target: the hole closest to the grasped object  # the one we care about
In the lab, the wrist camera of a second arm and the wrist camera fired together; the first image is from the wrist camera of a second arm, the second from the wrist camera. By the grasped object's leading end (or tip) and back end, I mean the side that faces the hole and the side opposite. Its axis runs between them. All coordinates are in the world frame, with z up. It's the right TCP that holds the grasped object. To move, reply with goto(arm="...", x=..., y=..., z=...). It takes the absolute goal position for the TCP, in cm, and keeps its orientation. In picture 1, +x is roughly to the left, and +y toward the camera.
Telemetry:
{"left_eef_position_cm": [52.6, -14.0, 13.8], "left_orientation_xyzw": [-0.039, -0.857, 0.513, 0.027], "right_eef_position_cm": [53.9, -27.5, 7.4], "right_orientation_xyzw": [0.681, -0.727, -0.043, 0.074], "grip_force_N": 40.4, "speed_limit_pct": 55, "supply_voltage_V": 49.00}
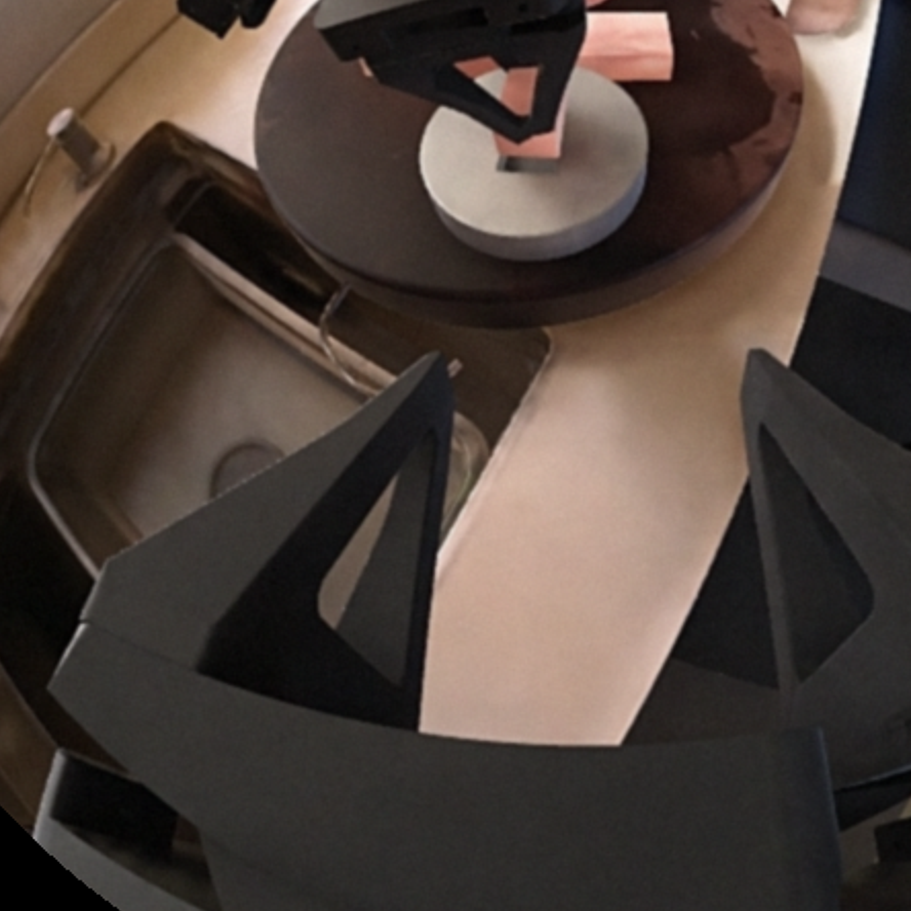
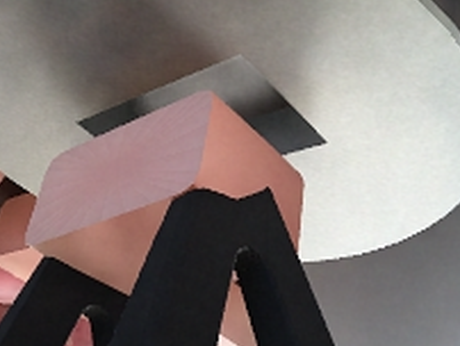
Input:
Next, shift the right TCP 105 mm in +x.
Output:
goto(arm="right", x=64.4, y=-27.5, z=7.4)
